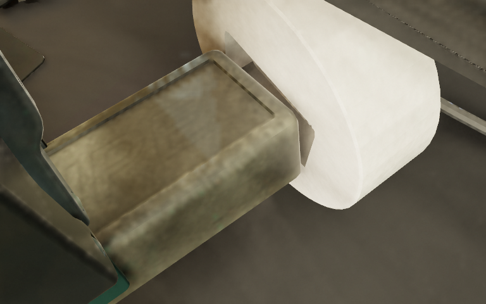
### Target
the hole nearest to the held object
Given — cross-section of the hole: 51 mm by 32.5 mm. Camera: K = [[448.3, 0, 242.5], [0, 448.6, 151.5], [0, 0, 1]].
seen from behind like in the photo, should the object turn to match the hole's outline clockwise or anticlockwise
clockwise
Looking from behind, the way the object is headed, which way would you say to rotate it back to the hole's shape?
Clockwise.
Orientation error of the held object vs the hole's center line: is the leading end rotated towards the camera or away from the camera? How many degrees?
away, 1.9°
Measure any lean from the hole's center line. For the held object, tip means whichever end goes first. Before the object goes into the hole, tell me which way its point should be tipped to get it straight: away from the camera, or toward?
Toward
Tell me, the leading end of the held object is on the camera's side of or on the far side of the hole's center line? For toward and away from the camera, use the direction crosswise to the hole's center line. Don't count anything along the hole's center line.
far side
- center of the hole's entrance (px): x=265, y=100
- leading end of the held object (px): x=260, y=107
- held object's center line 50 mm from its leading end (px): x=145, y=180
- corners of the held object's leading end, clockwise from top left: x=218, y=46, x=300, y=112, x=303, y=169, x=231, y=103
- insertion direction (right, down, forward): [0.80, -0.54, 0.25]
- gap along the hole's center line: 2.2 mm
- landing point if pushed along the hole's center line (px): x=265, y=104
